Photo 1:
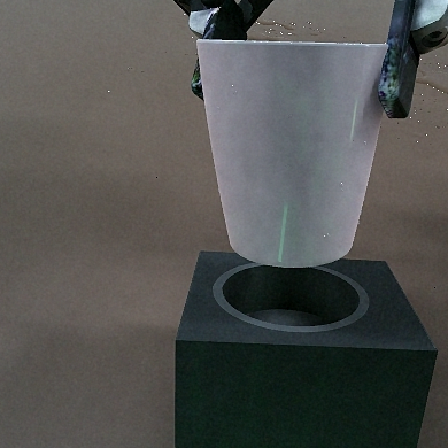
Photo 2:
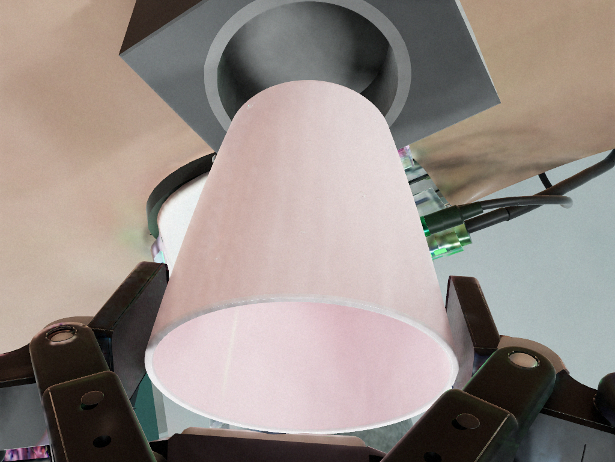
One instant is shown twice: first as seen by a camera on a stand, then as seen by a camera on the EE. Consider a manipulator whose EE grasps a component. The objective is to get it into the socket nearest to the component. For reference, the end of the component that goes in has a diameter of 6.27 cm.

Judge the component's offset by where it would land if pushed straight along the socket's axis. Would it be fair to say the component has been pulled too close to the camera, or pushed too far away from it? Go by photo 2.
pushed
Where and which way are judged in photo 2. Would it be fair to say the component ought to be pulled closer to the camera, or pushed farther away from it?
pulled
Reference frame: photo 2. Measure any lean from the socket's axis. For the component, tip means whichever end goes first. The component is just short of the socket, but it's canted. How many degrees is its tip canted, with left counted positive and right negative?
-3°
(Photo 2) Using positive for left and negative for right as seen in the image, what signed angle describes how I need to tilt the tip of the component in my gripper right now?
3°
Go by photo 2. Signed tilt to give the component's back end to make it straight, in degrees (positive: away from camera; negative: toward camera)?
-2°
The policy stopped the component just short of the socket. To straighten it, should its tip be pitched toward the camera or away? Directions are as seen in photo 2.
Its tip should be pitched away from the camera.
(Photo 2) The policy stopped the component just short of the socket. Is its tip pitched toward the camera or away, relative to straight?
Its tip is pitched toward the camera.
